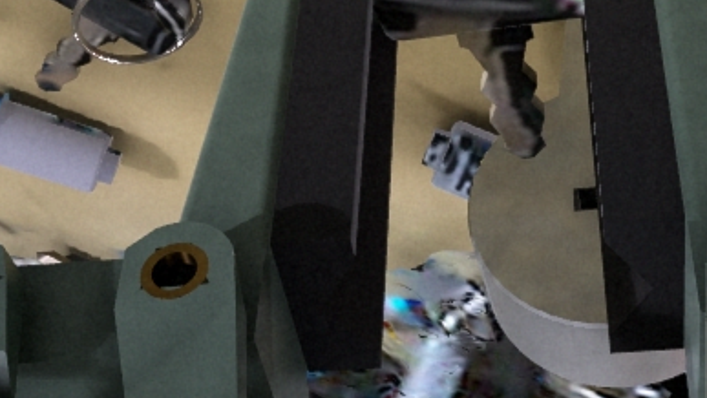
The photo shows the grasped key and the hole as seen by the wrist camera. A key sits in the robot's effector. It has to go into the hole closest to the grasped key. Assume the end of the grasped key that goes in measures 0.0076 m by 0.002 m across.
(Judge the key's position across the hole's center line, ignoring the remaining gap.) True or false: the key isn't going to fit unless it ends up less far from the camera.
True
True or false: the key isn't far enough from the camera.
False
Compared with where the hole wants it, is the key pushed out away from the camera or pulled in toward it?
Pushed out
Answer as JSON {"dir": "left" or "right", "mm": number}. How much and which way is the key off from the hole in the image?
{"dir": "left", "mm": 10.3}
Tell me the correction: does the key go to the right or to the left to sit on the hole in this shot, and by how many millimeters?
To the right, 10.3 millimeters
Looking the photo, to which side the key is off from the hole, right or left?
Left
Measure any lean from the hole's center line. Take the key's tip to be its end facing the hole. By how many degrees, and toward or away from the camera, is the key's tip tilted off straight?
6 degrees, away from the camera.
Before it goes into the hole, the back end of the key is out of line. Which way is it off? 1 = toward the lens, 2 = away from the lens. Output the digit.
1
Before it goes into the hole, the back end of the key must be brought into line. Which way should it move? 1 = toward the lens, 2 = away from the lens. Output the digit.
2
